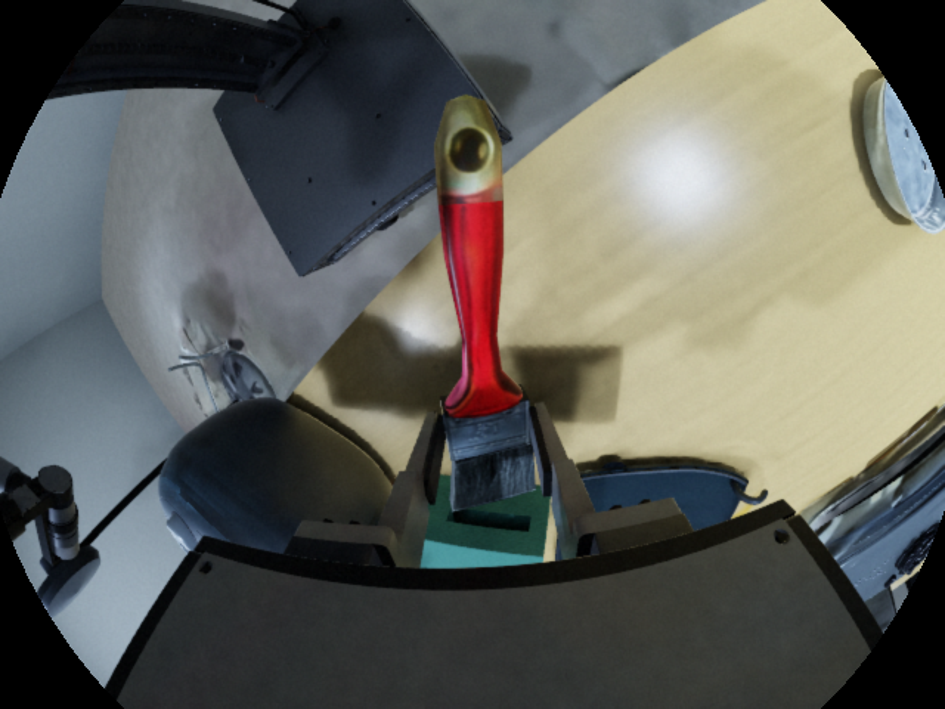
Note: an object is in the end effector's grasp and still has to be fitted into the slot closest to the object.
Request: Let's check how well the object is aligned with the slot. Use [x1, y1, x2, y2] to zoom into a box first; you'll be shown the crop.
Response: [320, 200, 790, 670]
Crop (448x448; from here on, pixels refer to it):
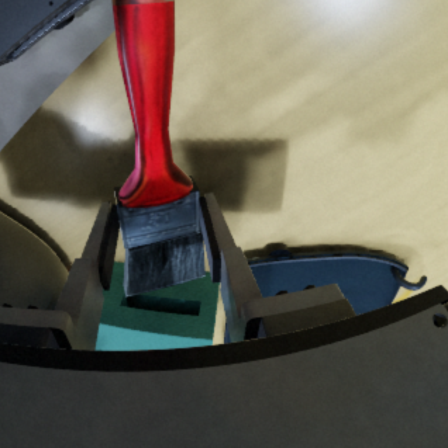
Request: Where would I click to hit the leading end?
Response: (164, 281)
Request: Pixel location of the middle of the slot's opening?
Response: (160, 304)
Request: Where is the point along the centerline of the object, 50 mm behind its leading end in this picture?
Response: (159, 223)
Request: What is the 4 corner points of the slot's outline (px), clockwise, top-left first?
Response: (125, 292), (201, 301), (198, 316), (119, 305)
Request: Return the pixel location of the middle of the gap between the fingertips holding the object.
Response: (158, 211)
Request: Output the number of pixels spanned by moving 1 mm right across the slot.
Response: 1.6
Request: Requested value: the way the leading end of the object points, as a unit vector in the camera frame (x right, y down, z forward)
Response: [0.09, 0.84, 0.53]
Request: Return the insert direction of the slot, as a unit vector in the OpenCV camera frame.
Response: [0.08, 0.89, 0.45]
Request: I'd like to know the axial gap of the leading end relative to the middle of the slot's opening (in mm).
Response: 23.3 mm
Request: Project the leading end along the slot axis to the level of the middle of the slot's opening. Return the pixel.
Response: (166, 304)
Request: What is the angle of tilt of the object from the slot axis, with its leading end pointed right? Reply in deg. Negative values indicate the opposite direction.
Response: 1
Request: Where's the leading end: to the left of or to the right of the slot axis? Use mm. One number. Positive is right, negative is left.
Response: 3.6
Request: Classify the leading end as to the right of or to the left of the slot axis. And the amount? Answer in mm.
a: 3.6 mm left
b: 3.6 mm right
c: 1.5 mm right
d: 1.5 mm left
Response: b
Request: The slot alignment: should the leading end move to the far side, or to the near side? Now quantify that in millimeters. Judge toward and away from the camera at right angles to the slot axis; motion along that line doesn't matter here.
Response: Far side, 0.1 mm
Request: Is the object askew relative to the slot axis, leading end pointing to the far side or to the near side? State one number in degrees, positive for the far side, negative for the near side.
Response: 5
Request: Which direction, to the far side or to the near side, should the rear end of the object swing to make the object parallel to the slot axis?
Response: Far side
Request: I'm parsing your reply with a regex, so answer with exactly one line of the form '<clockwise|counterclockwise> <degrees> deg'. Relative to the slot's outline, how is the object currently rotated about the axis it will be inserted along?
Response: counterclockwise 27 deg
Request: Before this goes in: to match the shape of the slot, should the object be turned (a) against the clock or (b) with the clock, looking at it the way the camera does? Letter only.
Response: b
